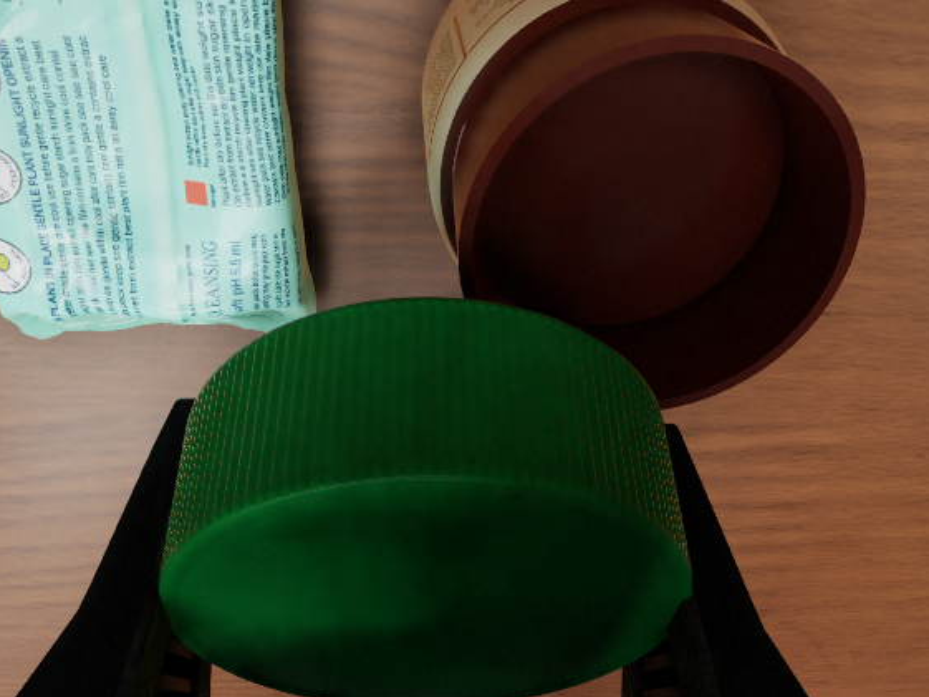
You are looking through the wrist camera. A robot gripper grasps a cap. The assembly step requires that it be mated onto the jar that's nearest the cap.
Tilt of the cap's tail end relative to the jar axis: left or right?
Left
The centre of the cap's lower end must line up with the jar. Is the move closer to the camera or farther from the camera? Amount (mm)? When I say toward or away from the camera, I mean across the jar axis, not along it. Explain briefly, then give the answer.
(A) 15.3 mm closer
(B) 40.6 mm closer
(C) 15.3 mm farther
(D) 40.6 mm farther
Leading end at [428, 462], jar at [660, 250]
Gap along the axis ≈ 15.0 mm
Pushed straight on, it lands at [425, 402]
Its miss has a component of 85.3 px farther from the camera
Scale that way ≈ 5.57 px/mm
Offset = 85.3 / 5.57 = 15.3 mm
So: A
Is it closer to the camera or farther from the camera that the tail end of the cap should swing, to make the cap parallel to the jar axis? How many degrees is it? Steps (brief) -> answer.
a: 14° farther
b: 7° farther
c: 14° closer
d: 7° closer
Leading end at [428, 462]
20 mm back along its center line: [428, 589]
If it were straight, that would be at [433, 565]
The difference has a component of 27.3 px farther from the camera
At about 5.54 px/mm, that's 27.3 / 5.54 = 4.9 mm
Its tail end leans asin(4.9 / 20) = 14° that way, so its leading end points closer to the camera
So: c
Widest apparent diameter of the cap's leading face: 475 px
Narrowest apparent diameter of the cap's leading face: 276 px
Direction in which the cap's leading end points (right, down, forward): [-0.03, -0.78, 0.63]
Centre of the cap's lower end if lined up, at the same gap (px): [690, 301]
